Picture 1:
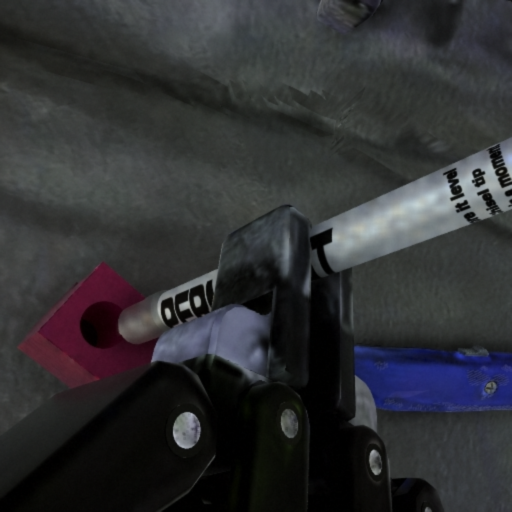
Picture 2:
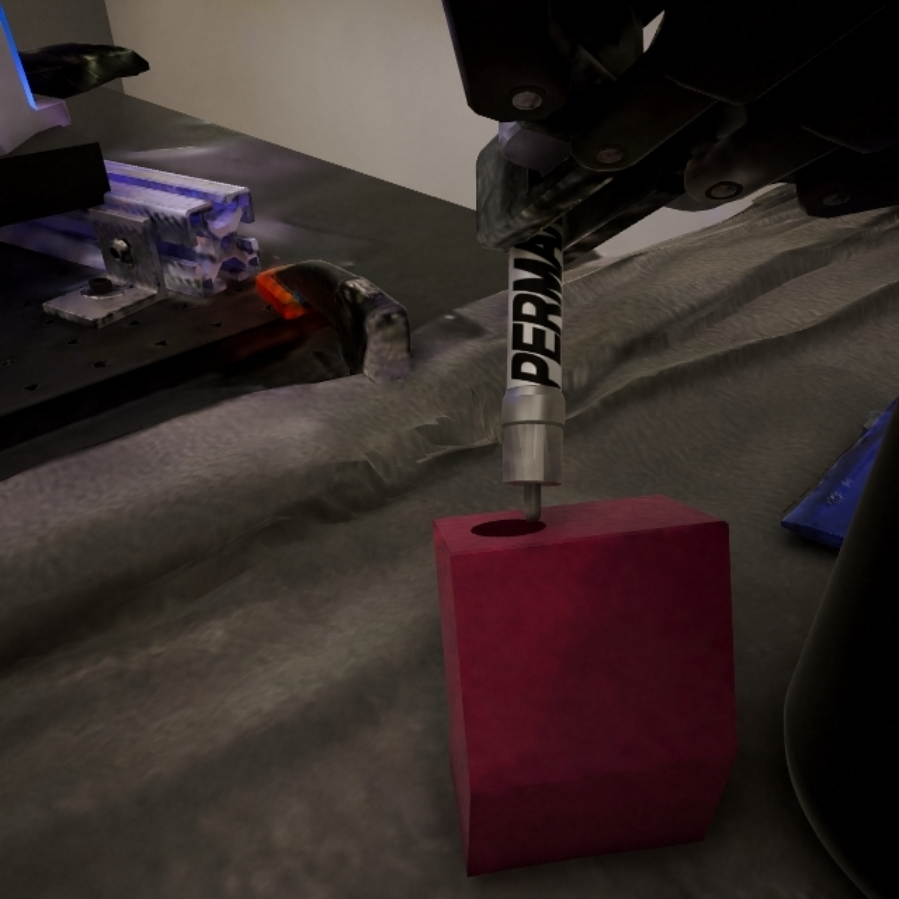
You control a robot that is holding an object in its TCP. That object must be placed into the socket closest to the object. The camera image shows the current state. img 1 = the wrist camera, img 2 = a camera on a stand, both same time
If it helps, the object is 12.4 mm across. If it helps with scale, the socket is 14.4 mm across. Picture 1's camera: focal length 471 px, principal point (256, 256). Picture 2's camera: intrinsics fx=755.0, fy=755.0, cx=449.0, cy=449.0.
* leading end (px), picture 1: (120, 330)
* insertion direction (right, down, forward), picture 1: [-0.54, 0.26, 0.80]
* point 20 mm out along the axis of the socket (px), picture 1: (125, 314)
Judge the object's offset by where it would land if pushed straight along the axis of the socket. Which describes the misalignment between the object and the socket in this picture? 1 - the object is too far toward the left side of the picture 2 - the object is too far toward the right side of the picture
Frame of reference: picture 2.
2
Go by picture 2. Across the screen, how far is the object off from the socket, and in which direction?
5 mm to the right
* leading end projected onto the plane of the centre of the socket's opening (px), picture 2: (532, 522)
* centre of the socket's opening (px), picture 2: (508, 527)
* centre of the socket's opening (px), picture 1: (104, 324)
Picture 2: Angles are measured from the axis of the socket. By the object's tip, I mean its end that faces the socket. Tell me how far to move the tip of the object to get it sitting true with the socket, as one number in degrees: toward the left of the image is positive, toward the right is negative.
-5°
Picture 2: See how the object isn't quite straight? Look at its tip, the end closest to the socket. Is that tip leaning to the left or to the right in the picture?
Left
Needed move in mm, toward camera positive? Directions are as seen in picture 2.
3 mm
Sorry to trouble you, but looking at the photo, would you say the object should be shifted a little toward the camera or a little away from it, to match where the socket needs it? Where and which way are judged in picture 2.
toward
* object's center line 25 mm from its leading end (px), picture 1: (171, 310)
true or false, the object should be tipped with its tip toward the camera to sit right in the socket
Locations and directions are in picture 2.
false
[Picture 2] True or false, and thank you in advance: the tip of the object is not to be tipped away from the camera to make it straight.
False
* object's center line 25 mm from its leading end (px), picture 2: (533, 396)
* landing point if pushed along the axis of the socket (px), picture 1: (120, 330)
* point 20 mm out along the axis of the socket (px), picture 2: (500, 423)
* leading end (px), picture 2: (532, 522)
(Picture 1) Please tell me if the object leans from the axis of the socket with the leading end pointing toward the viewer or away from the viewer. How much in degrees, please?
16° toward
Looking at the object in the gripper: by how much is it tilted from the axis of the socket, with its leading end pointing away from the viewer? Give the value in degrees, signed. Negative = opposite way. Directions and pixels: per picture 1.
-16
